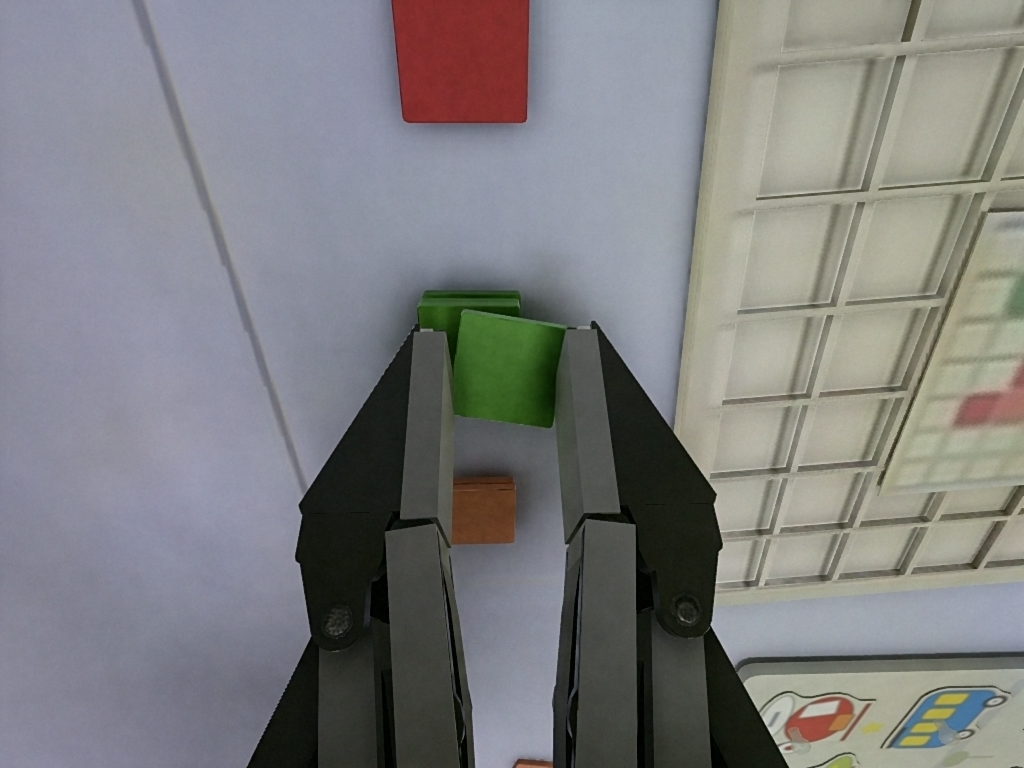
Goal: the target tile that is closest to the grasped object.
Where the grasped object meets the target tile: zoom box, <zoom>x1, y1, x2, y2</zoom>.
<zoom>340, 210, 630, 500</zoom>
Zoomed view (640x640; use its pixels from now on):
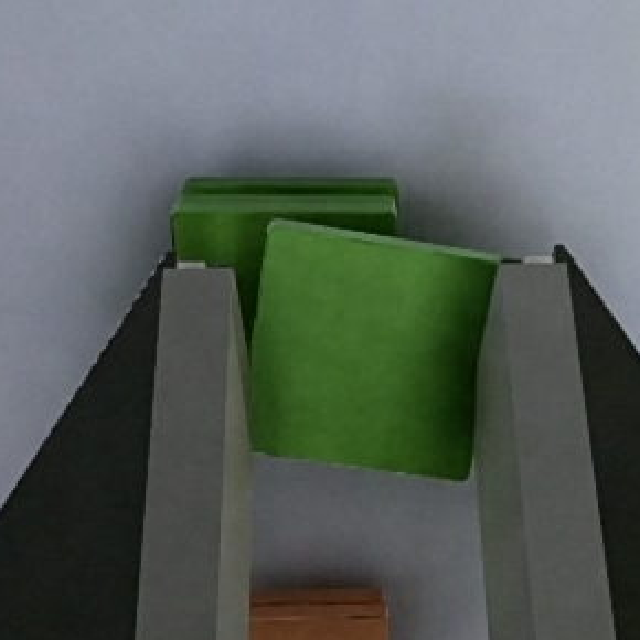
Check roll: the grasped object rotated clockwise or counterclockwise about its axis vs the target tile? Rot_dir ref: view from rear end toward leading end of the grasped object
Clockwise
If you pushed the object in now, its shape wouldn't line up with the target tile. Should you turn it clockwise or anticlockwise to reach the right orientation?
Turn it anticlockwise.
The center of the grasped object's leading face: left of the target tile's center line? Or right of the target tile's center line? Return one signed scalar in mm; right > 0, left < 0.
+10
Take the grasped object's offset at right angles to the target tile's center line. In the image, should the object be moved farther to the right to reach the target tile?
No
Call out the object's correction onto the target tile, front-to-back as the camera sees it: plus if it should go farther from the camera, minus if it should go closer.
+3 mm
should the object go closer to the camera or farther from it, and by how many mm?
farther from the camera, 3 mm
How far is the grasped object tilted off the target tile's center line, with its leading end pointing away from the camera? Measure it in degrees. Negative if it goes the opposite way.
+6.4
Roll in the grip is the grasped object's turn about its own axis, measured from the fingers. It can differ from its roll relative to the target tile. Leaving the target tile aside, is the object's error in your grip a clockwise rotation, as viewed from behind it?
Yes
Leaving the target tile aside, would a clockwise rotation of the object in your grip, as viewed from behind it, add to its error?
Yes
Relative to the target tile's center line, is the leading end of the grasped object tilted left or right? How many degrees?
Right, 0.6°
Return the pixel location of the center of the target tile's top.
(286, 312)
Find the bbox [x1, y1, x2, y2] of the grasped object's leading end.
[237, 216, 517, 471]
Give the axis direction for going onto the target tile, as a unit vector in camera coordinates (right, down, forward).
[-0.04, -0.52, 0.85]
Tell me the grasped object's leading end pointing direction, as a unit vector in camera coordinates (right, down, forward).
[-0.04, -0.43, 0.90]
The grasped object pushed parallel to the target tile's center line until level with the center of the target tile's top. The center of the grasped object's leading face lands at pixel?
(368, 289)
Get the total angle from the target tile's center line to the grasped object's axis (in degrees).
6.4°
